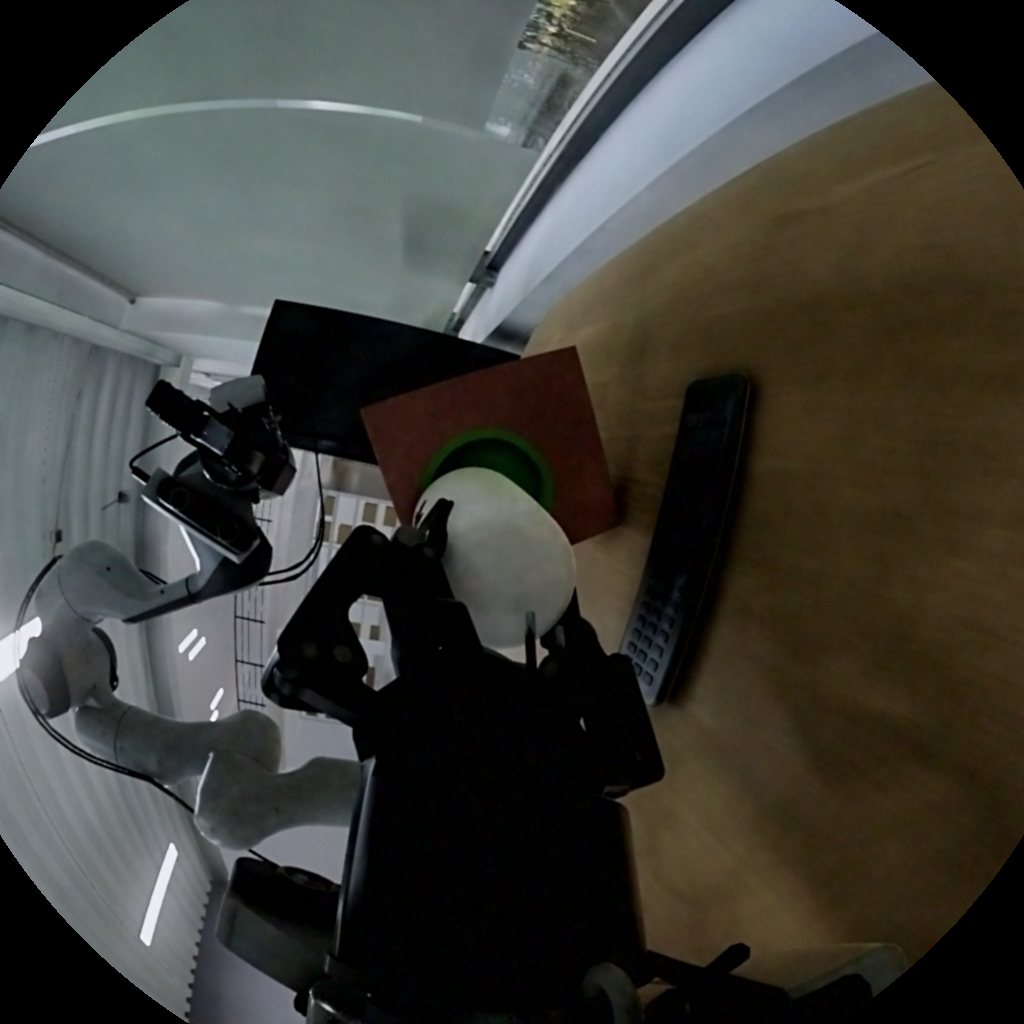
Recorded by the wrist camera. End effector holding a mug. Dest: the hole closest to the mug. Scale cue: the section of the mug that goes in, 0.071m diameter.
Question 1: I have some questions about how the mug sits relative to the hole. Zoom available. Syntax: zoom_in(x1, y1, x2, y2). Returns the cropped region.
zoom_in(320, 330, 630, 640)
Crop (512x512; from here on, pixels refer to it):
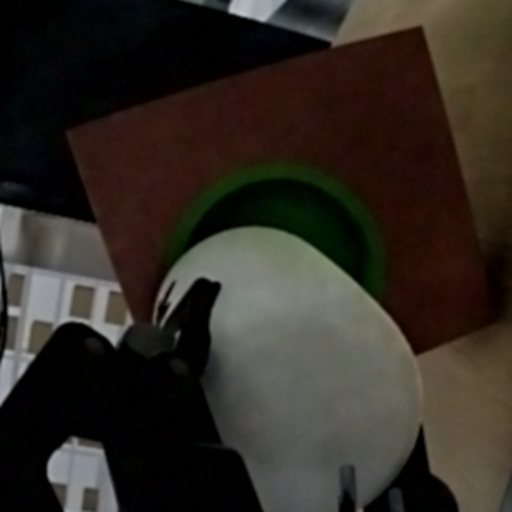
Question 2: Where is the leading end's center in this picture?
(251, 322)
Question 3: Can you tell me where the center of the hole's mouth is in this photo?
(279, 277)
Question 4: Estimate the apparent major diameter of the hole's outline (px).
197
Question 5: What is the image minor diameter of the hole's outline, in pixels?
188
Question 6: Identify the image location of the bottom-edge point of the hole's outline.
(280, 372)
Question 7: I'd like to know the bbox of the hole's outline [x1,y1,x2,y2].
[180, 178, 372, 372]
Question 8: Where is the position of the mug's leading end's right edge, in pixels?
(344, 317)
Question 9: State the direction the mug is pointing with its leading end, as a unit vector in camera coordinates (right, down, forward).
[-0.23, -0.25, 0.94]
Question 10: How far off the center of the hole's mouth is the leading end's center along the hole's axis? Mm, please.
4 mm
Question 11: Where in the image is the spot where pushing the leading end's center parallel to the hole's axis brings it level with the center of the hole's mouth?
(249, 319)
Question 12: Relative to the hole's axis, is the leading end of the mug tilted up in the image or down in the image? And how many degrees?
2° up
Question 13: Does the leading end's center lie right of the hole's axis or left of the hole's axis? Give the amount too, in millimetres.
12 mm left
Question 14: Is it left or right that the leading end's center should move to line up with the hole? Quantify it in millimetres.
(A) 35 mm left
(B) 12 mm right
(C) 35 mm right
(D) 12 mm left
B
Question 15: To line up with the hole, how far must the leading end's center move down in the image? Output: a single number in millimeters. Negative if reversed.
-15
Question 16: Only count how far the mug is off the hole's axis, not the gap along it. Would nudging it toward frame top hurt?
No
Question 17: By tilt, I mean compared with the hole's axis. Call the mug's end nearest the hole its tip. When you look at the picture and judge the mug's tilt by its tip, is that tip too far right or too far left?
The tip is too far right.
